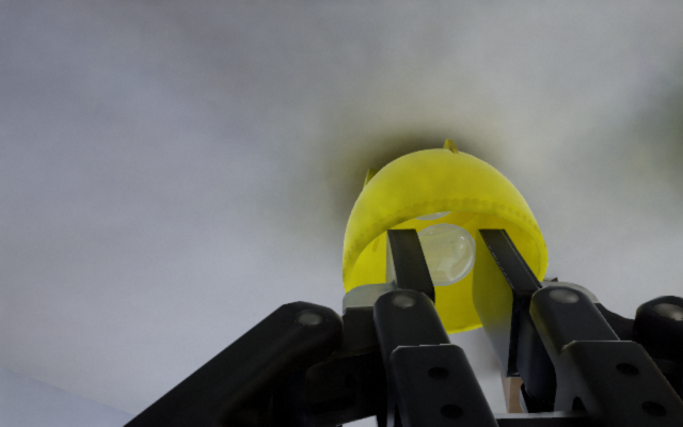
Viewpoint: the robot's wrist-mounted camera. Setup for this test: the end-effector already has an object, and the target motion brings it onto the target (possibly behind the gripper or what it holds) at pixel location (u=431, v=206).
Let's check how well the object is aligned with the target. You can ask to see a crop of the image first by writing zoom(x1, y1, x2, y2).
zoom(340, 120, 520, 300)
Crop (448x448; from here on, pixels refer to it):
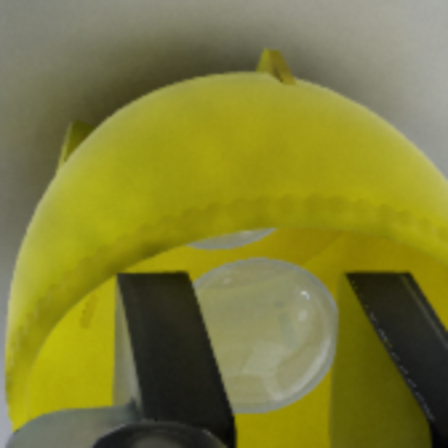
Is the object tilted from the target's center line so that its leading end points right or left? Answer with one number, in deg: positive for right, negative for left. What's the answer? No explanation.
-1.5
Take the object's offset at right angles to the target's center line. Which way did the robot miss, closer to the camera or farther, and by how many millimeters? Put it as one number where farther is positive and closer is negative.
-9 mm
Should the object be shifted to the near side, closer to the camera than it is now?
No
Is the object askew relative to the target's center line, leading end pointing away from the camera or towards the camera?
Away
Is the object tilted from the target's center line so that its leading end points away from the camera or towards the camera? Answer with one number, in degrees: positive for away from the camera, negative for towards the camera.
7.6
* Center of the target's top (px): x=226, y=214
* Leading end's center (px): x=247, y=321
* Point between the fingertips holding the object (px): x=253, y=358
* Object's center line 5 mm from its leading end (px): x=254, y=352
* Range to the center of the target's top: 20.0 cm
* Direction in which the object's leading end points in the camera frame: [-0.03, -0.61, 0.79]
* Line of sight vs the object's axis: 41.7°
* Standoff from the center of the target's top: 25 mm
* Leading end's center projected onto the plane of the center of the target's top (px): x=216, y=162
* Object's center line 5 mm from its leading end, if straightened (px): x=254, y=357
